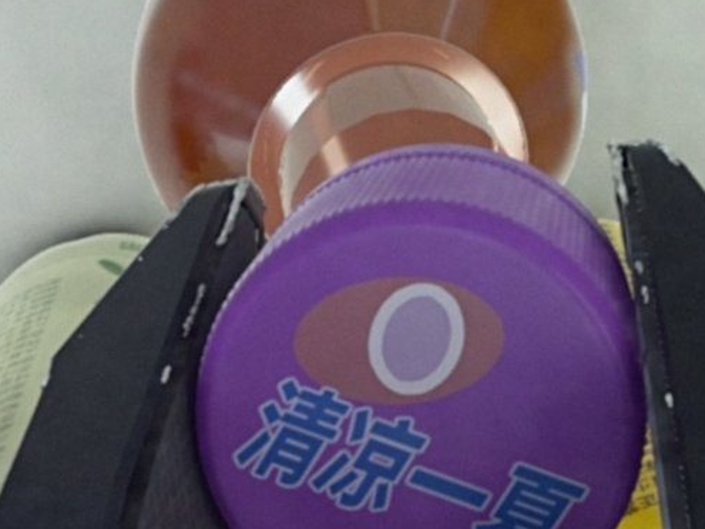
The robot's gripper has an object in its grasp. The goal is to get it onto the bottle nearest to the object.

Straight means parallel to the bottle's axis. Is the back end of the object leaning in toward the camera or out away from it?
toward
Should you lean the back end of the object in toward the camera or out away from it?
away
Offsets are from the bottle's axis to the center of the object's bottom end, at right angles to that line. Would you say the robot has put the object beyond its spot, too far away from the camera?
No
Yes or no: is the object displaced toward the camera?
Yes
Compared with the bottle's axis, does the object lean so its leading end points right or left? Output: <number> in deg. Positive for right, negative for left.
+11
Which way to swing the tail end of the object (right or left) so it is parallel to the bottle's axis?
right
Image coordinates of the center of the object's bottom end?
[443, 330]
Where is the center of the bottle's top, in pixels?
[409, 224]
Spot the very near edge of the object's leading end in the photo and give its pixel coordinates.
[392, 148]
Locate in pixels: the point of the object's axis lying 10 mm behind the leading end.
[430, 380]
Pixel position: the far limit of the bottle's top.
[442, 329]
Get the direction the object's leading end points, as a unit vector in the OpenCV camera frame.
[0.05, -0.12, 0.99]
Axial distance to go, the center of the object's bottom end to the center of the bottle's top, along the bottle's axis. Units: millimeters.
29.6 mm
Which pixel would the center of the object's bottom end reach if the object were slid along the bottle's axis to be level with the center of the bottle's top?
[399, 193]
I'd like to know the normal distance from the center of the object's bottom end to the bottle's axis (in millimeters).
3.4 mm
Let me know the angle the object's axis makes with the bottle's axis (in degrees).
16°
